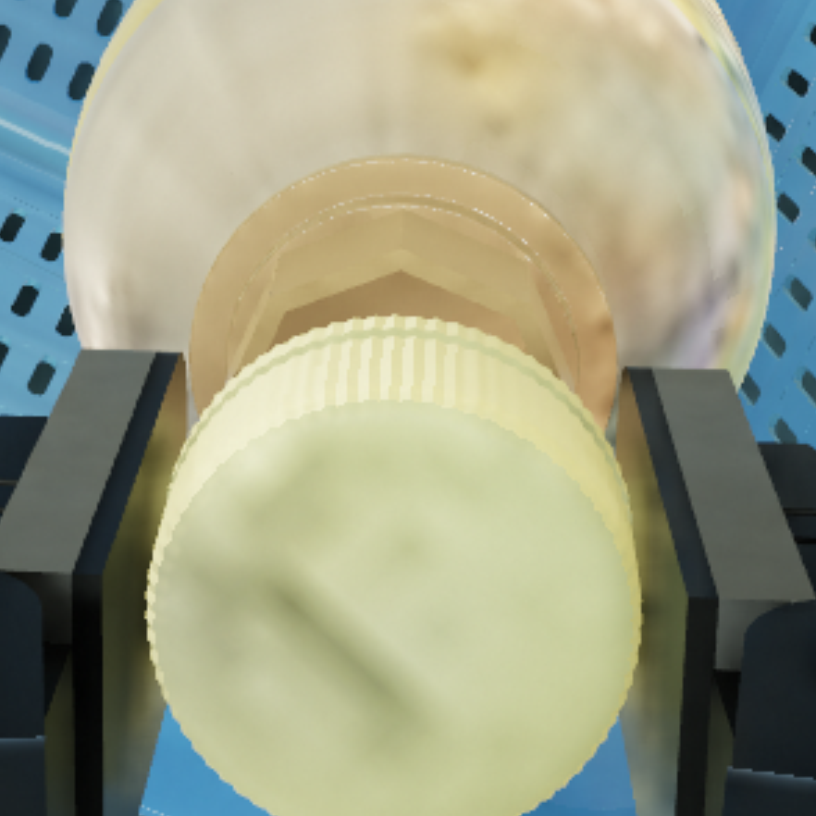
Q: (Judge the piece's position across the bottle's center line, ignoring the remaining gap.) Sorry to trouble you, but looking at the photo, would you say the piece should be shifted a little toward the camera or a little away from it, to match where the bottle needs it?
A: toward
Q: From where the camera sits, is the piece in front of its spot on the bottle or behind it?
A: behind
